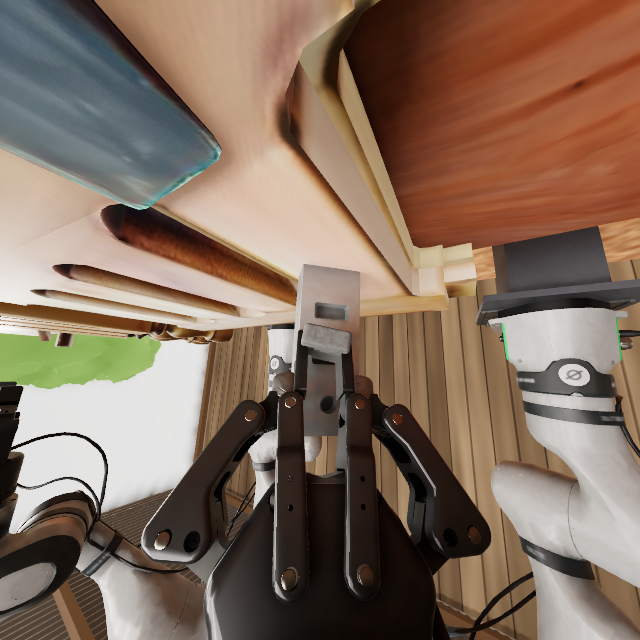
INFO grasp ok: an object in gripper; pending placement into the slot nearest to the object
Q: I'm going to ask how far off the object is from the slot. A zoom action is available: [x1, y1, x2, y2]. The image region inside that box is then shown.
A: [250, 280, 370, 400]
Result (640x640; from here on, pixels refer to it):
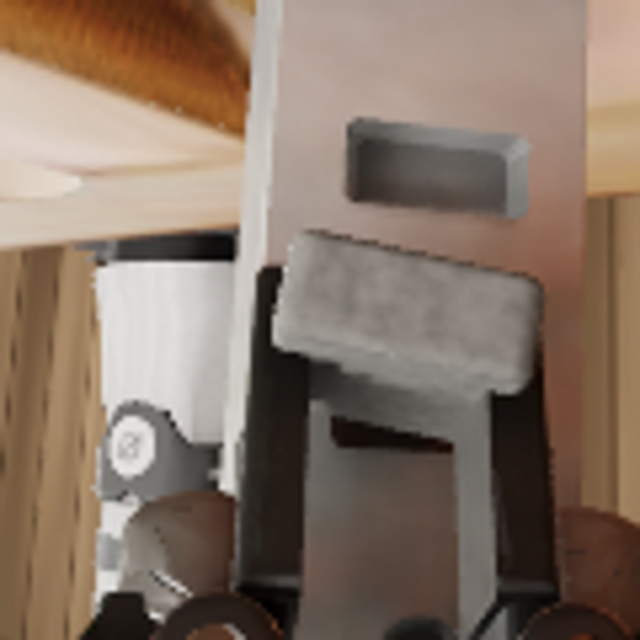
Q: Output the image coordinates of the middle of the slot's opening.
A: (429, 406)
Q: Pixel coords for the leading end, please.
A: (376, 383)
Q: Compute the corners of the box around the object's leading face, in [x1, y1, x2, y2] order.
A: [270, 321, 479, 446]
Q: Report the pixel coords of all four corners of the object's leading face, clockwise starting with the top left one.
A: (289, 321), (479, 362), (465, 446), (270, 404)
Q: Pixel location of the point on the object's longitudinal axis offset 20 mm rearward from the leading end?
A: (392, 349)
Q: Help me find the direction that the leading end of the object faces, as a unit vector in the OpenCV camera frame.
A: [-0.09, 0.34, 0.94]
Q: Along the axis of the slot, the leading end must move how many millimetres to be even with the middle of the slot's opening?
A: Can't tell exactly at this size: about 6 to 24 mm. A closer look would settle it.
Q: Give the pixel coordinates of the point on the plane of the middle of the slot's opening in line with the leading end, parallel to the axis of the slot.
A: (361, 386)
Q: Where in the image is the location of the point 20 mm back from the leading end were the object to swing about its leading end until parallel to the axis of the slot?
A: (413, 374)
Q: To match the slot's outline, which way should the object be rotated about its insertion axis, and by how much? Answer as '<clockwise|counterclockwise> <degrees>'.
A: counterclockwise 10
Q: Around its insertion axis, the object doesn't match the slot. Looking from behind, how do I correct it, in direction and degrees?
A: Counter-clockwise by 10°
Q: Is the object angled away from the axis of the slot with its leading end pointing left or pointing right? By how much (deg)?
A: 7° right
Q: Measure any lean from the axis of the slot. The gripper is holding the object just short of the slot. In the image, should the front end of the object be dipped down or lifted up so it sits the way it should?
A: up
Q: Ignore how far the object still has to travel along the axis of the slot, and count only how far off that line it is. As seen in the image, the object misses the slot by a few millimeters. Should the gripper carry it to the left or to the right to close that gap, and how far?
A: To the right, 10.3 mm
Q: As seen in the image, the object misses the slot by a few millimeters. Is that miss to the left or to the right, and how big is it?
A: To the left, 10.3 mm
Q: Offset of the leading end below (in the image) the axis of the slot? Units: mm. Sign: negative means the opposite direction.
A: -2.7
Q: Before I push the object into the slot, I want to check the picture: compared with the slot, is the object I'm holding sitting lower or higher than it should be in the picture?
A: higher
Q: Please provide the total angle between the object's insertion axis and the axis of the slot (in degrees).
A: 11
